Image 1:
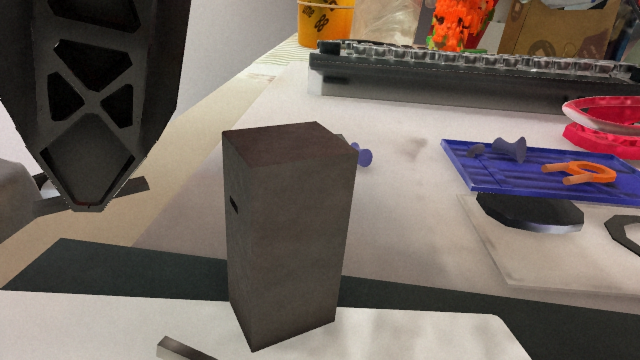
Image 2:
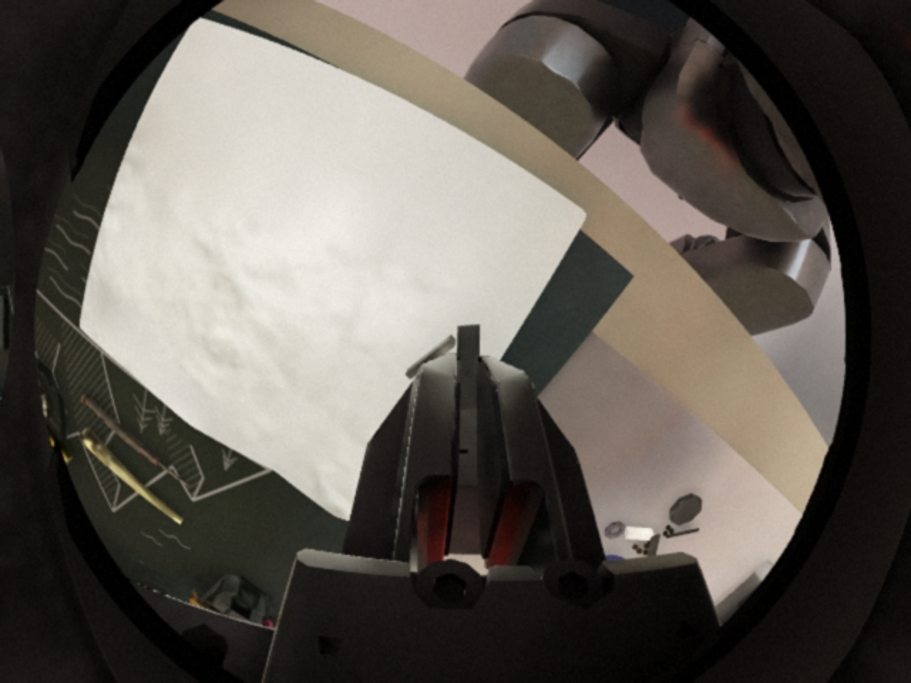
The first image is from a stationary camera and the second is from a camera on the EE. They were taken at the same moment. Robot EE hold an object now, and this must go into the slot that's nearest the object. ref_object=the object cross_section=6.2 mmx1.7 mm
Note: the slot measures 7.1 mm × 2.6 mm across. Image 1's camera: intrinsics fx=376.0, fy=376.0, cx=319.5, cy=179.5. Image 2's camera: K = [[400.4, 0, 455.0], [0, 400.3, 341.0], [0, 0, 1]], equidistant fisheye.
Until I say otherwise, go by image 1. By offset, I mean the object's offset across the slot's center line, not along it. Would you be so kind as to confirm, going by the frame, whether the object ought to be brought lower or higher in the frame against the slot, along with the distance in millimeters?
Lower, 9.5 mm
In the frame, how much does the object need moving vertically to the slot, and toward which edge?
9.5 mm, toward the bottom edge
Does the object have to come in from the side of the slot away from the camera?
No
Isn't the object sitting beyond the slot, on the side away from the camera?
No
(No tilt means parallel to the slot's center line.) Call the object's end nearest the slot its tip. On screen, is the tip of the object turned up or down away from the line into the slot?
up
